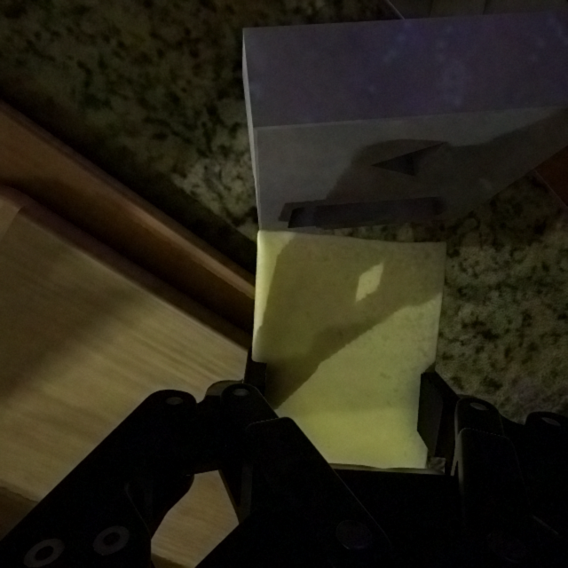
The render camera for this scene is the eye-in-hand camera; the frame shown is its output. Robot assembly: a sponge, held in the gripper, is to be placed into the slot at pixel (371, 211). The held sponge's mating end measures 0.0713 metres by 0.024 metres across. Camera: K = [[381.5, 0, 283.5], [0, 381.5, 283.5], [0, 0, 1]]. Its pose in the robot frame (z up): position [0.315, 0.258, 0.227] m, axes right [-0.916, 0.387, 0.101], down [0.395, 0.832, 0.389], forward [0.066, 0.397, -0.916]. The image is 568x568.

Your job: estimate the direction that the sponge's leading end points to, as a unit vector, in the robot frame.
[-0.46, -0.83, -0.33]

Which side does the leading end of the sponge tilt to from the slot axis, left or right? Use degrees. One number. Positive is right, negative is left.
12

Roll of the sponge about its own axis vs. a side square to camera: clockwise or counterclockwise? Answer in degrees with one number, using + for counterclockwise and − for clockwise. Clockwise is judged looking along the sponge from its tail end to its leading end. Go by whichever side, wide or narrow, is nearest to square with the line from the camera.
-10

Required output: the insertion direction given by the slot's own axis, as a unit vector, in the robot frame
[-0.28, -0.79, -0.55]

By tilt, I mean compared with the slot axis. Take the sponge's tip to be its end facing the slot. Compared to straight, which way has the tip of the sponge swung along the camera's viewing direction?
Toward the camera

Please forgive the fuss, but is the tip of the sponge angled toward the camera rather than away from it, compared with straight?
Yes

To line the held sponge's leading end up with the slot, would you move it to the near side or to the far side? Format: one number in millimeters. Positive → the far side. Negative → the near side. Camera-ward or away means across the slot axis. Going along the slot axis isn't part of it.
18.3

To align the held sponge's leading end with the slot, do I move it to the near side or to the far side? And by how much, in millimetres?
18.3 mm to the far side
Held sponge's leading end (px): [348, 237]
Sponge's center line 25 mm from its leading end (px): [343, 300]
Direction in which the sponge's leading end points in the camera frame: [0.06, -1.00, -0.05]
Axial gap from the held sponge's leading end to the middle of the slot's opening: 14.5 mm
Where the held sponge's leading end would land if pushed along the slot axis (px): [343, 202]
